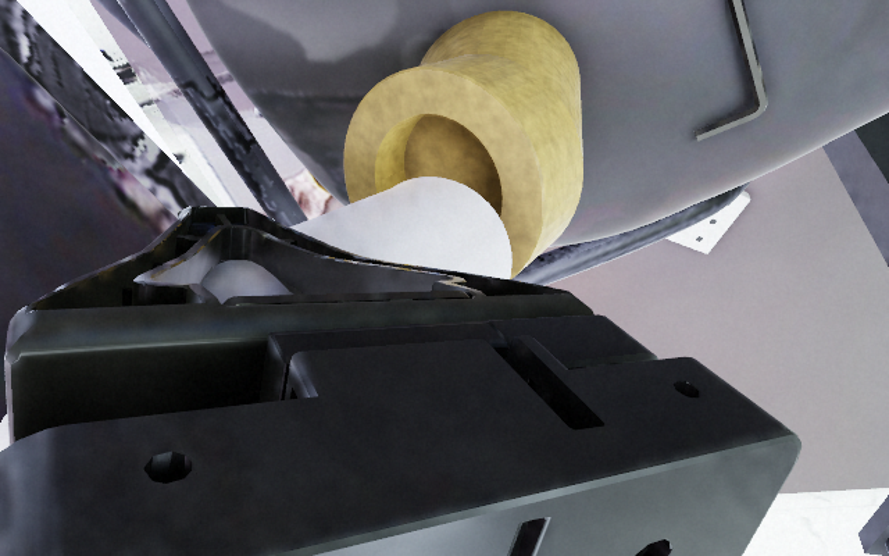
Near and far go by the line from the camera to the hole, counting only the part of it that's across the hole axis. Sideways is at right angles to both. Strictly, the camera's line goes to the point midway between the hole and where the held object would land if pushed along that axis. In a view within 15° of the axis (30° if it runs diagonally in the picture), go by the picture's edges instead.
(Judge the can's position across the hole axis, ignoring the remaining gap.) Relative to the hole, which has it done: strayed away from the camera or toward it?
toward

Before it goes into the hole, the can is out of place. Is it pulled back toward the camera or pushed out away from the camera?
Pulled back

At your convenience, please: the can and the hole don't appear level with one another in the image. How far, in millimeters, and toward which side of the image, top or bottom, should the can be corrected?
Toward the top, 19.2 mm

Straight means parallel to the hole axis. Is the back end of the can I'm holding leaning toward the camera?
Yes.

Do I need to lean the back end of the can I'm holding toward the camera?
No.

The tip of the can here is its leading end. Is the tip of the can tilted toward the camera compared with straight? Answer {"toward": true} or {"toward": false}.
{"toward": false}
